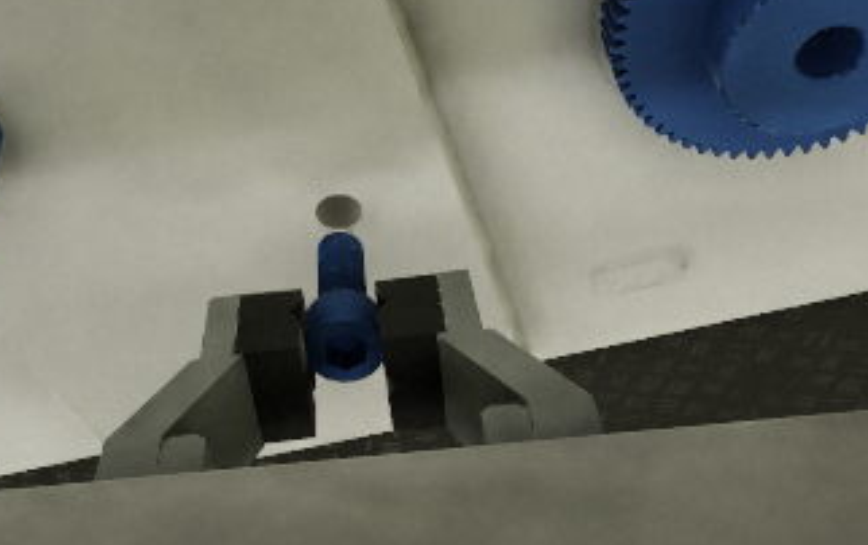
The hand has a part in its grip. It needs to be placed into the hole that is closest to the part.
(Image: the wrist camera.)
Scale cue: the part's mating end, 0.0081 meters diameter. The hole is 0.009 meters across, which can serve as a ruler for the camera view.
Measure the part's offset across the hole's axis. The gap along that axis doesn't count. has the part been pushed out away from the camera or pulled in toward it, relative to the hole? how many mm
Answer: pulled in toward the camera, 7 mm
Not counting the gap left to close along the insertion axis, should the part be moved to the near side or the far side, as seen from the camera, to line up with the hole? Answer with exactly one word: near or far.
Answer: far
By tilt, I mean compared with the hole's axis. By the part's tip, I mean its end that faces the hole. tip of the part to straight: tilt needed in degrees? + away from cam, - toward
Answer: -12°
